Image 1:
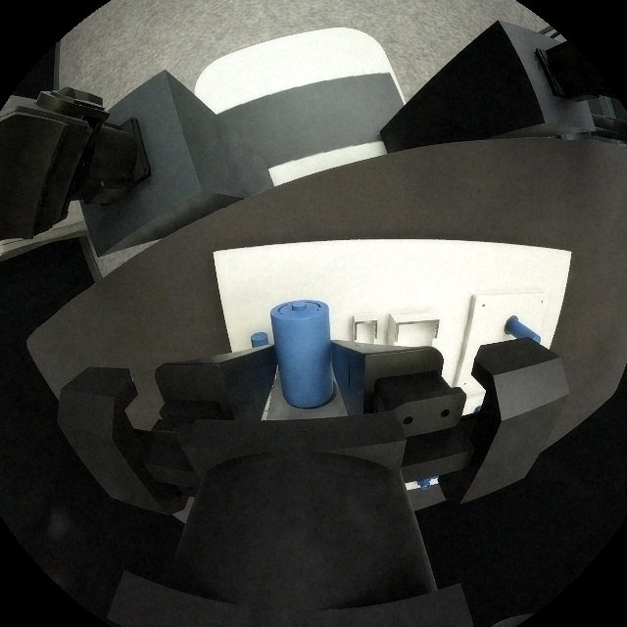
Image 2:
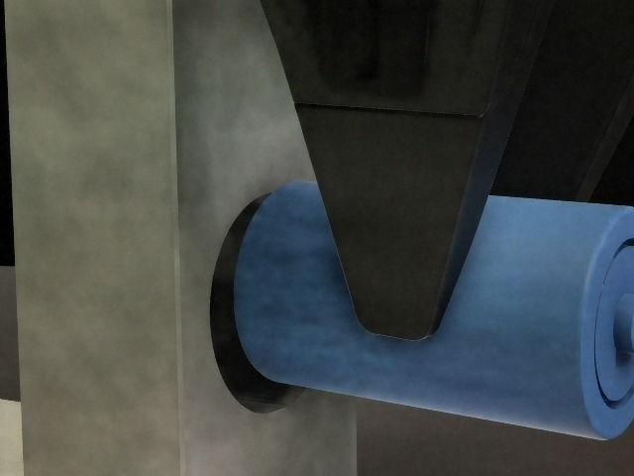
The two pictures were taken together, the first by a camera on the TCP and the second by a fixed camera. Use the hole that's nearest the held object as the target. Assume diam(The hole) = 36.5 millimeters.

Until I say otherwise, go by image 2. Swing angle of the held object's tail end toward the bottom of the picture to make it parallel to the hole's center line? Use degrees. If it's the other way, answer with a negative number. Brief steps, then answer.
Leading end at [288, 281]
50 mm back along its center line: [572, 317]
If it were straight, that would be at [575, 299]
The difference has a component of 18.1 px toward the bottom of the picture
At about 6.87 px/mm, that's 18.1 / 6.87 = 2.6 mm
Its tail end leans asin(2.6 / 50) = 3° that way, so its leading end points toward the top of the picture
=> -3
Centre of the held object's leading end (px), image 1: [307, 391]
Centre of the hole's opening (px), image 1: [310, 390]
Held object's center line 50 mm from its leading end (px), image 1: [300, 321]
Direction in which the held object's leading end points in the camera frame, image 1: [0.07, 0.94, 0.34]
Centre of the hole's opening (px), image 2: [275, 303]
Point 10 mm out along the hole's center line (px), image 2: [326, 306]
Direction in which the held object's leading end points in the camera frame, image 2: [-0.84, -0.09, 0.54]
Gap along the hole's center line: 1.9 mm
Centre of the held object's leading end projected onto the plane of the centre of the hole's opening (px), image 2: [279, 280]
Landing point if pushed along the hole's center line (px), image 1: [308, 394]
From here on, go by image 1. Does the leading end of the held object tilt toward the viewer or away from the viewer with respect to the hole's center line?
Toward
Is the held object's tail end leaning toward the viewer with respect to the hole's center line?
No
